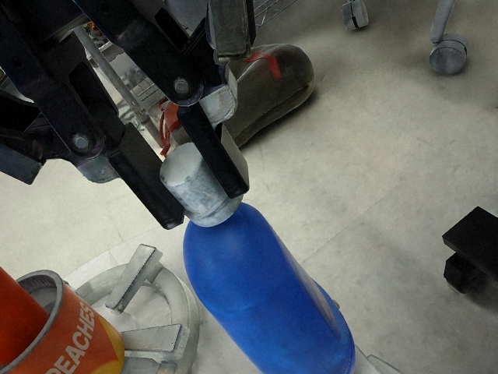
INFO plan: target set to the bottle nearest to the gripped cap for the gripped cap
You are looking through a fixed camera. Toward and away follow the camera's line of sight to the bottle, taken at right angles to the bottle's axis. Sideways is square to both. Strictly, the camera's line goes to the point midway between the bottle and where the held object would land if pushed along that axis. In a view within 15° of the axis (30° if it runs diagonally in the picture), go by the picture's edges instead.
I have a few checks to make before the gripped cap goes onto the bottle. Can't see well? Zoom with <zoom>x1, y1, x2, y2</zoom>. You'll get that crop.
<zoom>150, 140, 280, 270</zoom>
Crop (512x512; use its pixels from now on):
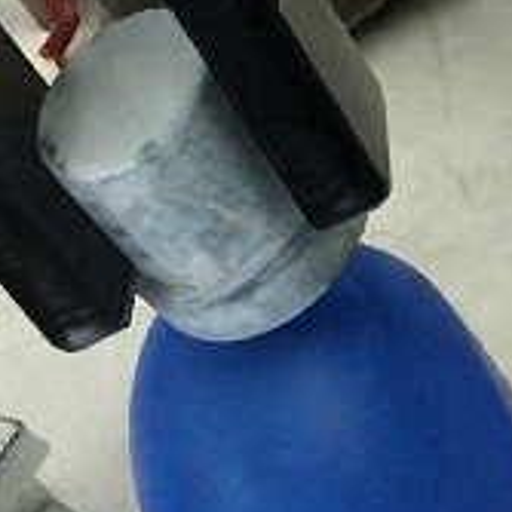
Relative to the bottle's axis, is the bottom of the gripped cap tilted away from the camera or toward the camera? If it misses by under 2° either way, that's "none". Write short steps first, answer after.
If it were straight, the gripped cap would be seen about 52° from end-on
It's seen about 47° from end-on
Its top leans 52 - 47 = 5° toward the camera, so its bottom points away from the camera
=> away
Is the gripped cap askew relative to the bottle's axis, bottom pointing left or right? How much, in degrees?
7° right
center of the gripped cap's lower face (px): [260, 230]
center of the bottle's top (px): [223, 316]
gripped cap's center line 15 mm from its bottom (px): [177, 146]
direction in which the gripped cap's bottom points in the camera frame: [0.48, 0.53, 0.70]
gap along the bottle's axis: 5.8 mm
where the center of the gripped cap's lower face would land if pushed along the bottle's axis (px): [287, 266]
